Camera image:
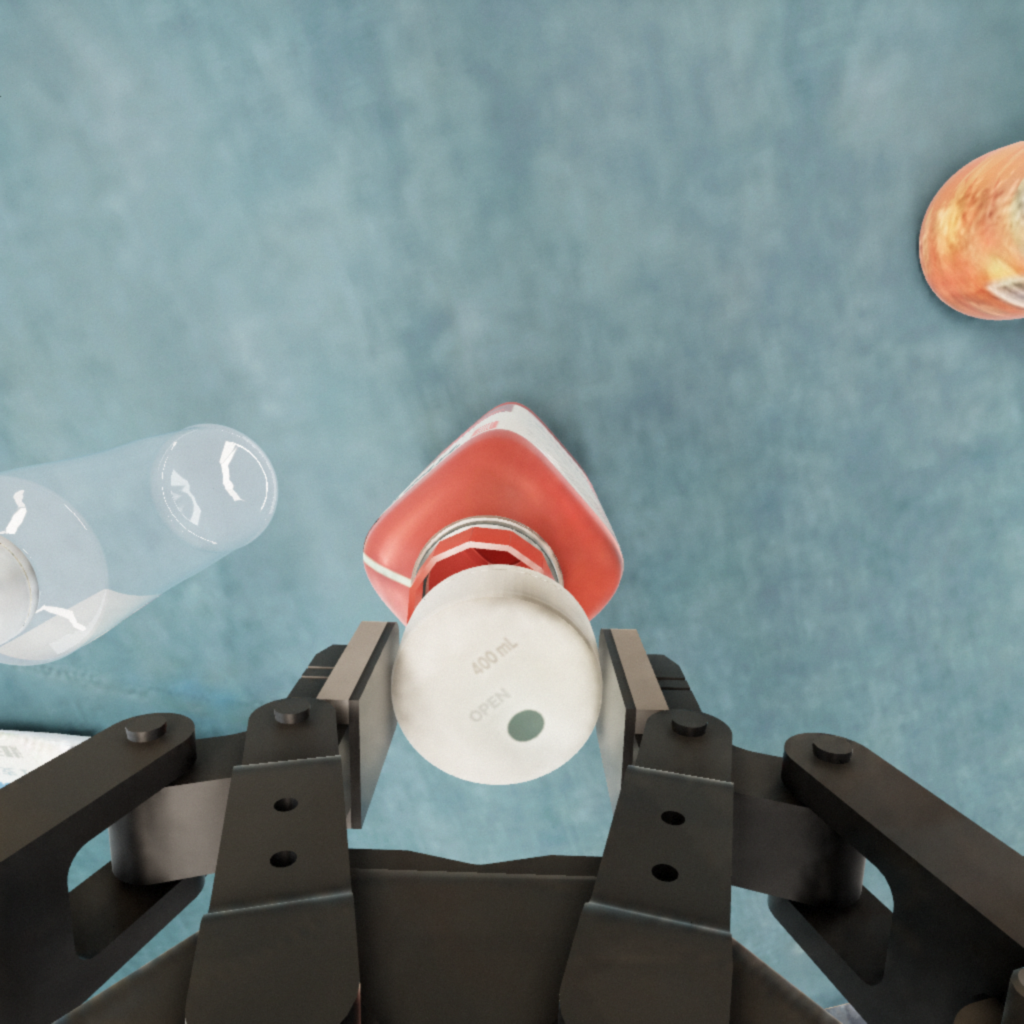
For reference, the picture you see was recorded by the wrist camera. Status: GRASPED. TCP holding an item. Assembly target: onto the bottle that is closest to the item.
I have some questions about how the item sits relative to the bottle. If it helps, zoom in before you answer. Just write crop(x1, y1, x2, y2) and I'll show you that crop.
crop(340, 510, 650, 820)
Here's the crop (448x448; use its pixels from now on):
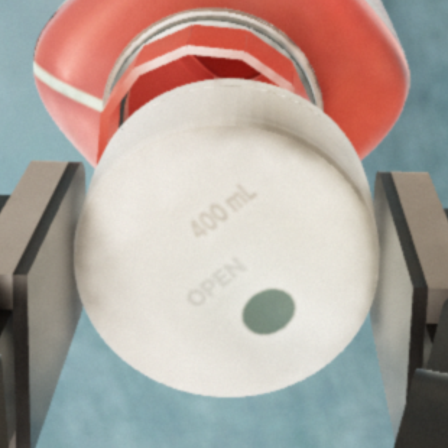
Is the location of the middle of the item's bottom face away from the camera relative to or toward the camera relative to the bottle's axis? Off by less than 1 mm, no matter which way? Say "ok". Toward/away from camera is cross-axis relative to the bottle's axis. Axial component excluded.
away
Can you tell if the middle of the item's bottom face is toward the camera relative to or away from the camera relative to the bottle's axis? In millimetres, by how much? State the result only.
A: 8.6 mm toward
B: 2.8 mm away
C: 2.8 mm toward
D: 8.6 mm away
B
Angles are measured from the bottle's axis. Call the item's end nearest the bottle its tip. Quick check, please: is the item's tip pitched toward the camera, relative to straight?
Yes
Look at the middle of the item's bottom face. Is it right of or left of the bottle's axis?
right
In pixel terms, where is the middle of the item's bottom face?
(230, 208)
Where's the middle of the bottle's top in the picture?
(205, 151)
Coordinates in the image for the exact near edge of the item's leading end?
(249, 78)
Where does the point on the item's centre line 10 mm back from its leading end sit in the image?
(228, 241)
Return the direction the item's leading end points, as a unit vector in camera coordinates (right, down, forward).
[0.02, -0.27, 0.96]
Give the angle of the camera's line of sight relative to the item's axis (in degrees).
26
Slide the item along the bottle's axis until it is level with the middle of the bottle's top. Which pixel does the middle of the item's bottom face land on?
(234, 172)
